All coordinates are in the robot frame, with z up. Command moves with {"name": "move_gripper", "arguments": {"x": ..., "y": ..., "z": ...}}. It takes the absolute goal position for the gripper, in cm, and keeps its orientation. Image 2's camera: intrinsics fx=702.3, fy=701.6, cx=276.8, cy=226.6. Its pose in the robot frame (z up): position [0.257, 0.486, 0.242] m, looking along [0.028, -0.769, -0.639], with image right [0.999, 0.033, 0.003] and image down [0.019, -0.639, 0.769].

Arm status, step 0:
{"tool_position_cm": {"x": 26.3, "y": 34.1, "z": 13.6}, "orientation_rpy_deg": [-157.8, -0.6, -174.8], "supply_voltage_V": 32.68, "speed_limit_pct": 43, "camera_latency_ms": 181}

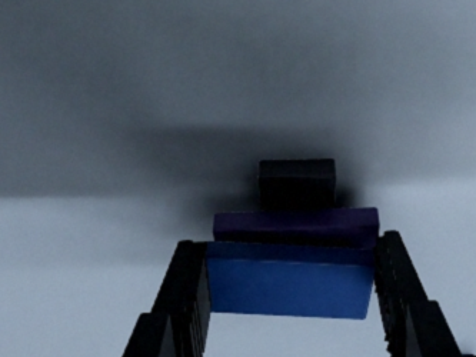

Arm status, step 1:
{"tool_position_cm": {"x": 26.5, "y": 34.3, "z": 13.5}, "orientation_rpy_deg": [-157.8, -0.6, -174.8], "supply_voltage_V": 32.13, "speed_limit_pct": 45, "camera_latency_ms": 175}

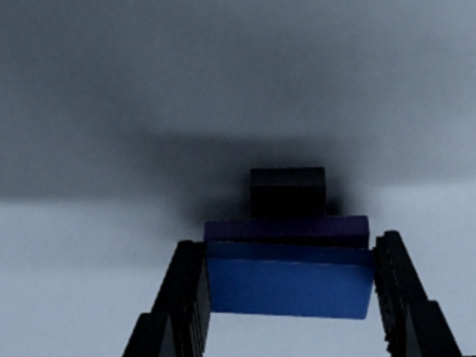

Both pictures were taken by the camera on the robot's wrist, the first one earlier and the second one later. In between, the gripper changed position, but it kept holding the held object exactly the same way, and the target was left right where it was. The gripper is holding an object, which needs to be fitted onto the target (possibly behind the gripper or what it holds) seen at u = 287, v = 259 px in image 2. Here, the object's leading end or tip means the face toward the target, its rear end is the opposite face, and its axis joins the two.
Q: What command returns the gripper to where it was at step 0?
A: {"name": "move_gripper", "arguments": {"x": 26.3, "y": 34.1, "z": 13.6}}
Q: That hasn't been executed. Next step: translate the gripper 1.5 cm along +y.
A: {"name": "move_gripper", "arguments": {"x": 26.5, "y": 35.8, "z": 13.5}}
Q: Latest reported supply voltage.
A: 32.13 V
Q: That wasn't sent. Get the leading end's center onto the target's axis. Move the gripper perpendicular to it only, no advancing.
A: {"name": "move_gripper", "arguments": {"x": 26.5, "y": 34.3, "z": 13.5}}
